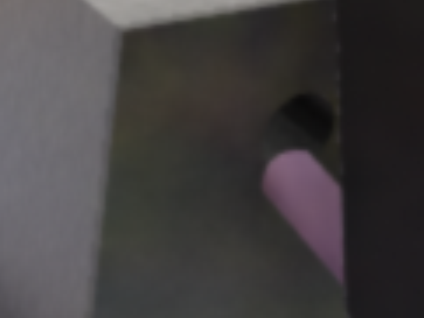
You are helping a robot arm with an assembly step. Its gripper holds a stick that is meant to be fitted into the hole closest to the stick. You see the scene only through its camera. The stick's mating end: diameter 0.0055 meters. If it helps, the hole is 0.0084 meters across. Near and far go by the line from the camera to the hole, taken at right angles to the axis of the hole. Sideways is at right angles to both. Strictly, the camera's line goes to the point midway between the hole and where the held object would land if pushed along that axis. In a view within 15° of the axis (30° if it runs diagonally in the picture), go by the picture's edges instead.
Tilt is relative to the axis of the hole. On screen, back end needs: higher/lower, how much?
Higher, 6.5°
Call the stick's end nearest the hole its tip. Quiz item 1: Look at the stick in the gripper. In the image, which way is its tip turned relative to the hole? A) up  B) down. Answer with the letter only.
A
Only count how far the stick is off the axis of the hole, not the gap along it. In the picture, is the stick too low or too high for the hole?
It's too low in the picture.
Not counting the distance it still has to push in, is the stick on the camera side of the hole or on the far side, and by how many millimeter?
On the camera side, 3 mm.
